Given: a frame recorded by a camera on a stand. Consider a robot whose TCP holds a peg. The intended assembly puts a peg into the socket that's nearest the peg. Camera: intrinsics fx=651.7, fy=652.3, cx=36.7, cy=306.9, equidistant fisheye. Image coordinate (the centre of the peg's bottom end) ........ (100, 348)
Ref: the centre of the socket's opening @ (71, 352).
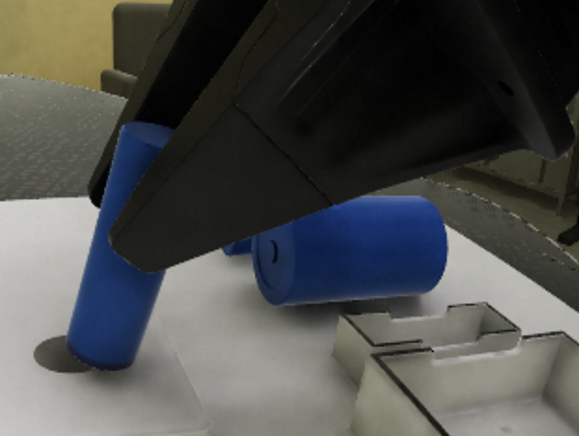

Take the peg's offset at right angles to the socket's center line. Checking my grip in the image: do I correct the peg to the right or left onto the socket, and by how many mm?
Left, 7 mm
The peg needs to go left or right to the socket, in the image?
Left
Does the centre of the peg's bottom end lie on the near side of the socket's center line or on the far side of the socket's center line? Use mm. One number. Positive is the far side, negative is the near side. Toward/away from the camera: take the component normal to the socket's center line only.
-4
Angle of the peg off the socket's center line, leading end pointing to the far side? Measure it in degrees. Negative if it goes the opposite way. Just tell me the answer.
6
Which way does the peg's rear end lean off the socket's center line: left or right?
right
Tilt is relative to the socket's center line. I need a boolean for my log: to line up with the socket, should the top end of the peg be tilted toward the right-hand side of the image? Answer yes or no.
no
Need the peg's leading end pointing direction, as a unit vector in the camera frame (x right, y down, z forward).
[-0.19, 0.82, 0.54]
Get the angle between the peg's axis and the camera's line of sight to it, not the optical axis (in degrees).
55
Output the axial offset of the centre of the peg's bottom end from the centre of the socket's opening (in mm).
4
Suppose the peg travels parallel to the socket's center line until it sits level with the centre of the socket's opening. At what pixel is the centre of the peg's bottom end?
(100, 362)
